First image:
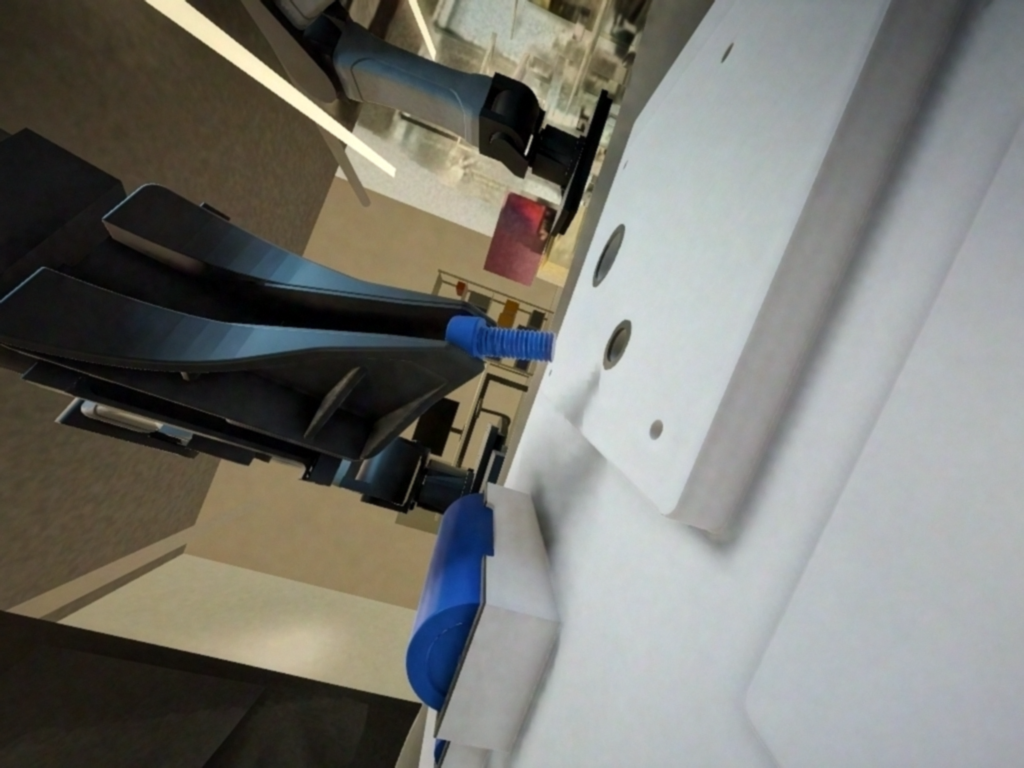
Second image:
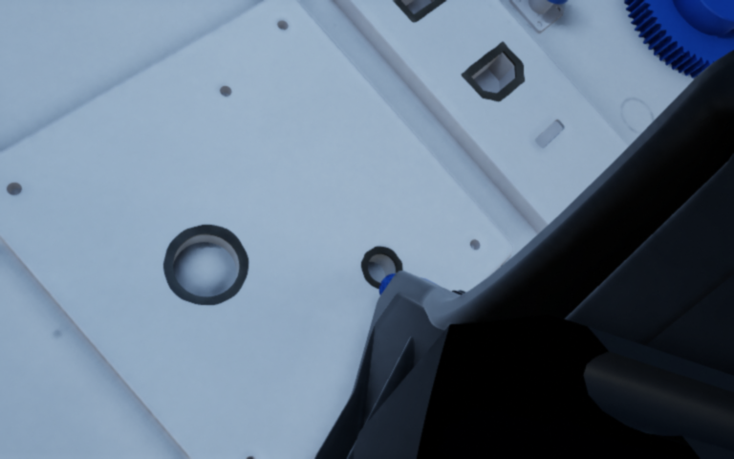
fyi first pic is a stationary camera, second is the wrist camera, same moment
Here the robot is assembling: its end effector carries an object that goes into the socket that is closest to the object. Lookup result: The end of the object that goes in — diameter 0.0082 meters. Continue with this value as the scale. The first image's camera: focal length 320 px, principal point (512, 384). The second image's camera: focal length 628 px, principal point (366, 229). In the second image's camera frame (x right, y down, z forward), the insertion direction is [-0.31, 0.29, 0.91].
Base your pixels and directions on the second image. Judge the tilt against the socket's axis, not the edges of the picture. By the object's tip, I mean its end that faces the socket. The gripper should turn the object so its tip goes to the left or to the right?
So the tip goes to the left.
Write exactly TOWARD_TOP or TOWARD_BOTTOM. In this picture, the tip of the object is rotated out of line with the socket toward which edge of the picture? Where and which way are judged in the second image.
TOWARD_TOP
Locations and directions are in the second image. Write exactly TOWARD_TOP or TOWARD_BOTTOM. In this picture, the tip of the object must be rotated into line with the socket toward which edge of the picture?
TOWARD_BOTTOM
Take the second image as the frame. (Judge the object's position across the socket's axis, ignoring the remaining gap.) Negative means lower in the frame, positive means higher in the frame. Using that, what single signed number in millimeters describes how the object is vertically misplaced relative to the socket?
-8.8 mm
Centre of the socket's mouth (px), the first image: (616, 344)
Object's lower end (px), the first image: (553, 347)
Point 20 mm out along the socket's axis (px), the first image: (540, 317)
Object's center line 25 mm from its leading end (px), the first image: (465, 339)
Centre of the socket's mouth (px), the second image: (382, 268)
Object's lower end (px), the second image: (393, 288)
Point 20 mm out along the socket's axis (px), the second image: (407, 249)
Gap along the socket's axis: 1.30 cm
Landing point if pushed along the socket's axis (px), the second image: (377, 297)
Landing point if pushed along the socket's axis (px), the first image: (598, 363)
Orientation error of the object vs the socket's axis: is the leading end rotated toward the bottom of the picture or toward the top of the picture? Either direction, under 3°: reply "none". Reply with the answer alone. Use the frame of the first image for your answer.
Up
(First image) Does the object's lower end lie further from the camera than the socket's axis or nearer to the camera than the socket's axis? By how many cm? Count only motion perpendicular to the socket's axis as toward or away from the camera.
Further, 0.67 cm
